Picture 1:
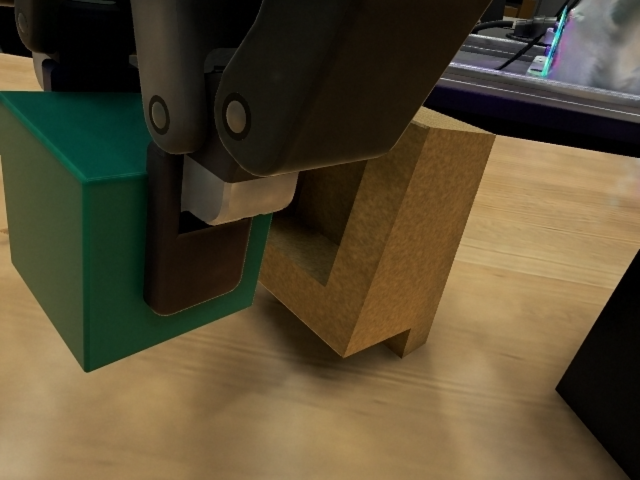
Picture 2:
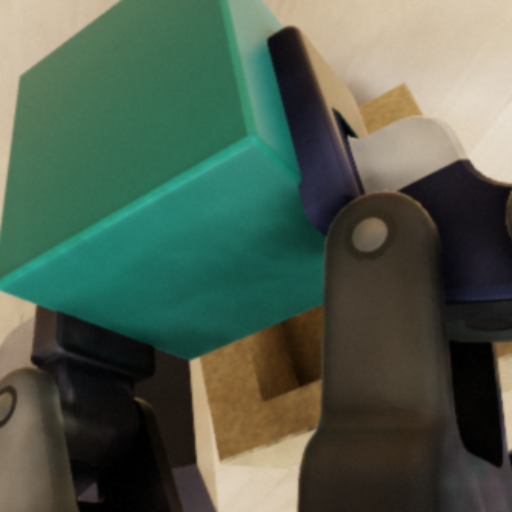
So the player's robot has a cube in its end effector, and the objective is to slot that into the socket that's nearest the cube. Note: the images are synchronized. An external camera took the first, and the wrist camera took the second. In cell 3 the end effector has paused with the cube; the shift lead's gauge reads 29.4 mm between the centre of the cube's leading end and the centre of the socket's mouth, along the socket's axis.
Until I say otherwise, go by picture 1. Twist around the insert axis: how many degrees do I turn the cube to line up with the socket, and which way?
3°, counterclockwise

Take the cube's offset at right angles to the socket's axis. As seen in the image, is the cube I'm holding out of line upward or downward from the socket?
downward

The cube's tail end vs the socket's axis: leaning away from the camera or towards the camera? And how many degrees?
1° towards

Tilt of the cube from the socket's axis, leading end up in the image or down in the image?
up

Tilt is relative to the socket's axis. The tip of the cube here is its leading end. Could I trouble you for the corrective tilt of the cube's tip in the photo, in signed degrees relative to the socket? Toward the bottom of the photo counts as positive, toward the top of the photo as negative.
+6°
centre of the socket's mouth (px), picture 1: [296, 188]
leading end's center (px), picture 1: [217, 199]
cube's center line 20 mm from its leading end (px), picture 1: [149, 211]
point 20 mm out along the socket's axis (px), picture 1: [245, 190]
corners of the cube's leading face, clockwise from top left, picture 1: [182, 91], [287, 156], [253, 307], [168, 228]
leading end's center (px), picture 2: [265, 221]
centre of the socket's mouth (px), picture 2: [321, 273]
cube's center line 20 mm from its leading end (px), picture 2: [207, 176]
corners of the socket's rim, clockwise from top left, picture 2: [221, 232], [375, 155], [454, 326], [262, 402]
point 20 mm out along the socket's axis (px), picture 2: [287, 245]
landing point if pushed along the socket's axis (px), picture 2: [318, 266]
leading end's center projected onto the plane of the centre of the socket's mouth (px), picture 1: [295, 194]
